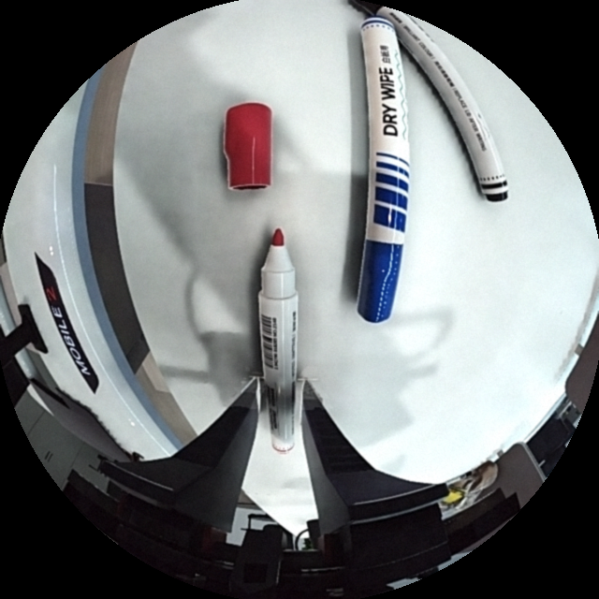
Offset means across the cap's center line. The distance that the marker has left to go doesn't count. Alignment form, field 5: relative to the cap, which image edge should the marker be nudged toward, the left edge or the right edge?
Left edge

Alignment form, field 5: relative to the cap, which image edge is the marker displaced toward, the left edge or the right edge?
Right edge

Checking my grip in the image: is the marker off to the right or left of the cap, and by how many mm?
Right, 10 mm

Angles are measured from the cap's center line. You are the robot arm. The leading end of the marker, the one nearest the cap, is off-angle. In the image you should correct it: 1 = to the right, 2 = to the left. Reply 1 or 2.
2

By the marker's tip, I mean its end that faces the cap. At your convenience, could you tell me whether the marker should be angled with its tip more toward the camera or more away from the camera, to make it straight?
Toward

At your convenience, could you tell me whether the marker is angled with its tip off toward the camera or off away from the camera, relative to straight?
Away

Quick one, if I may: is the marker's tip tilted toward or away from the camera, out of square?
Away
